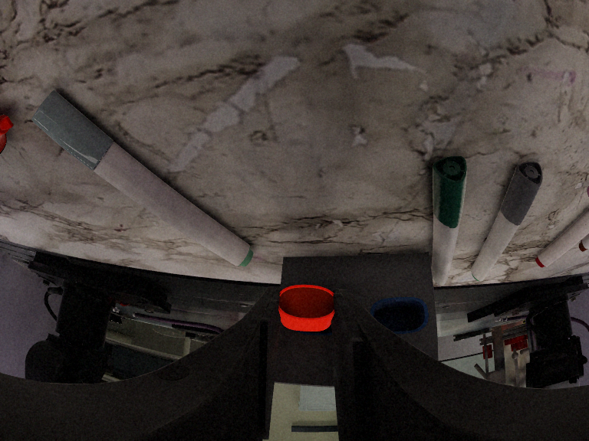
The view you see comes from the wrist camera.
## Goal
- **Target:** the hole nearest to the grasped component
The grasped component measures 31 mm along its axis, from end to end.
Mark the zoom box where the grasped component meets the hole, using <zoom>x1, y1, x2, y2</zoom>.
<zoom>260, 240, 390, 370</zoom>
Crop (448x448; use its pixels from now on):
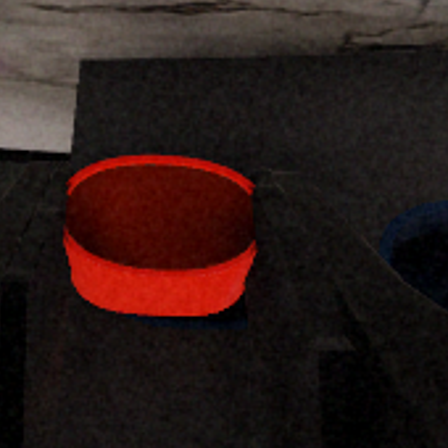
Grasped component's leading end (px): (159, 262)
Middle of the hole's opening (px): (202, 266)
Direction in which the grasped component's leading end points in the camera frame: [0.03, 0.52, 0.85]
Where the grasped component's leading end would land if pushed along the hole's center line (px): (163, 266)
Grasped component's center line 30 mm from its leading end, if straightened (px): (117, 217)
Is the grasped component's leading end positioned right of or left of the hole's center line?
Left
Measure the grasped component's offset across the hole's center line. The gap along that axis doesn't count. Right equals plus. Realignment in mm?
6.2 mm
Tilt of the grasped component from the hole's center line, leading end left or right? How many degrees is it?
Left, 10 deg
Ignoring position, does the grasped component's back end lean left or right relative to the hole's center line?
Right
